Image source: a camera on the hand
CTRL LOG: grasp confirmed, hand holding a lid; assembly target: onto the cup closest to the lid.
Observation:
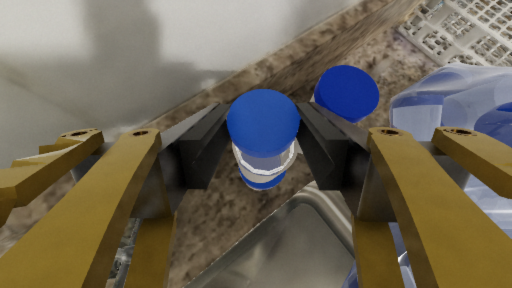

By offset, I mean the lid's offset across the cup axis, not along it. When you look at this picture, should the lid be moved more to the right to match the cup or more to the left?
right
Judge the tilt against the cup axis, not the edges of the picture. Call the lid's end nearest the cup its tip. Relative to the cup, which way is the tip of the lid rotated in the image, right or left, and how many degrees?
Right, 5 degrees
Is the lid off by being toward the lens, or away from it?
Away from the lens, 10.8 mm.
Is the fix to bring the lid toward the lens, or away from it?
Toward the lens, 10.8 mm.
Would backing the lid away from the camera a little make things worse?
Yes
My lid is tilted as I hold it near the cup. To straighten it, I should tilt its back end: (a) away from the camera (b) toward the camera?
b
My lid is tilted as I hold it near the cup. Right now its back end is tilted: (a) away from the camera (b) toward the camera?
a
